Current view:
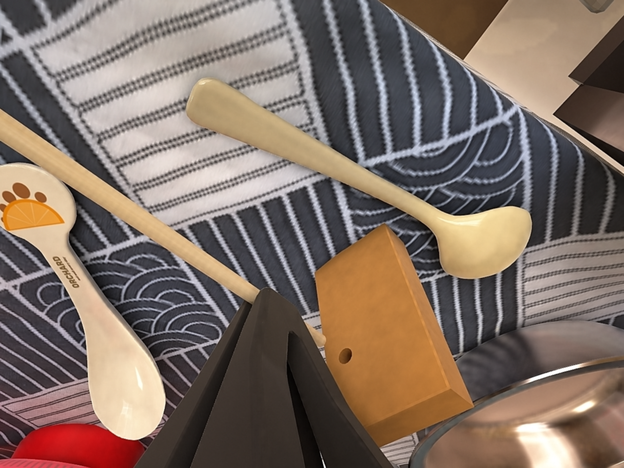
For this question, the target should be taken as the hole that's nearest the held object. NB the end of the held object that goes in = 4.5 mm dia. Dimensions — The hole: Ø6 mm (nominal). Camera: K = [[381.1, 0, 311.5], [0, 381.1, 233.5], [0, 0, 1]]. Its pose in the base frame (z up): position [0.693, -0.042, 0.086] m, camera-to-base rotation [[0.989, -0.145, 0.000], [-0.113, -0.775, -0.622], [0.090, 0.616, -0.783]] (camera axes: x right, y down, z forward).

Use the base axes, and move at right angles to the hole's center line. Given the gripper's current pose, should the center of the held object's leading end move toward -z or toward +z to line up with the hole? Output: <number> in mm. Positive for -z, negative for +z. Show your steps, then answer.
Move toward the bottom of the picture ≈ -0.4 mm, along [-0.65, -0.44, 0.62]
Move further from the camera ≈ 1.8 mm, along [-0.52, -0.35, -0.78]
z: -0.4 × 0.62 + 1.8 × -0.78 = -1.7 mm
Answer: +1.7
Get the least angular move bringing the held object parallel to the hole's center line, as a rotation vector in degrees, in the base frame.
[-3, -2, 3]
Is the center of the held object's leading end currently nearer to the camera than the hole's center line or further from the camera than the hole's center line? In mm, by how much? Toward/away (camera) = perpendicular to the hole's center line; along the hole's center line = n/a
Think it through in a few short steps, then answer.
Leading end at [321, 341], hole at [345, 355]
Gap along the axis ≈ 14.8 mm
Pushed straight in, it lands at [347, 359]
Its miss has a component of 3.8 px nearer to the camera
Scale that way ≈ 2.06 px/mm
Offset = 3.8 / 2.06 = 1.8 mm
Answer: 1.8 mm nearer
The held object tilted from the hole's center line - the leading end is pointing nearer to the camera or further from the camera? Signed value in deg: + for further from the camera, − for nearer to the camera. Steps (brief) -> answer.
Leading end at [321, 341]
50 mm back along its center line: [210, 266]
If it were straight, that would be at [204, 264]
The difference has a component of 5.7 px nearer to the camera
At about 1.43 px/mm, that's 5.7 / 1.43 = 4.0 mm
Its back end leans asin(4.0 / 50) = 5° that way, so its leading end points further from the camera
Answer: +5
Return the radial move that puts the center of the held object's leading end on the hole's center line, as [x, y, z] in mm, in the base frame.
[-0.7, -0.5, -1.7]
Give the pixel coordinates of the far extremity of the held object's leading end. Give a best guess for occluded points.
[317, 339]
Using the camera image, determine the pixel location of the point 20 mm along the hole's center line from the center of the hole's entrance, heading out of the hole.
[309, 332]
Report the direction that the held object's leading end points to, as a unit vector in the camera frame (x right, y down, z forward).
[0.59, 0.56, 0.58]
